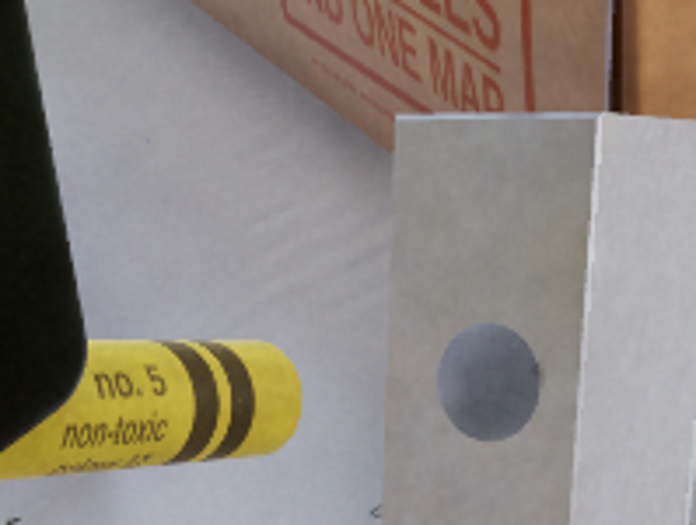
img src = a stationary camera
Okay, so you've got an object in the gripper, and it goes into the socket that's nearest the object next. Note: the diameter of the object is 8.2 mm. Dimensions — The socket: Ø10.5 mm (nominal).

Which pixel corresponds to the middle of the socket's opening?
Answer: [487, 383]
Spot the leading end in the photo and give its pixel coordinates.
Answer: [258, 398]
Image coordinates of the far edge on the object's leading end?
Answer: [214, 406]
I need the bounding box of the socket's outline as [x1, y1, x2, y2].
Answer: [437, 322, 540, 442]
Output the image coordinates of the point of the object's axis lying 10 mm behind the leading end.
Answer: [172, 402]
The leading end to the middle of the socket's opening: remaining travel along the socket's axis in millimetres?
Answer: 34.5 mm
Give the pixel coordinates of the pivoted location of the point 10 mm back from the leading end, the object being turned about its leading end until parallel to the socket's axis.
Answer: [169, 413]
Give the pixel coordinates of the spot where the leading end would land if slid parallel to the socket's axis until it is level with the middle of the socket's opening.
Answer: [494, 360]
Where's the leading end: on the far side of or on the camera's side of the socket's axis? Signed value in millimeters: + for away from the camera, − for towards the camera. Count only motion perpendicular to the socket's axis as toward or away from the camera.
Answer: -1.0
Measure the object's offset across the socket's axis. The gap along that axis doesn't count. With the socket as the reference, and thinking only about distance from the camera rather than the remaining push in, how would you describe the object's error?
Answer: Closer to the camera than the target
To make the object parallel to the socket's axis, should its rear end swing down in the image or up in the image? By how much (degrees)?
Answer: 4 deg down
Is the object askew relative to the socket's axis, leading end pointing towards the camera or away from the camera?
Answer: Away
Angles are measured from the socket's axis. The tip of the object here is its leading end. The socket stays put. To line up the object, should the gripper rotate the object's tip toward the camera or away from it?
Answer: Rotate the tip 2° toward the camera.
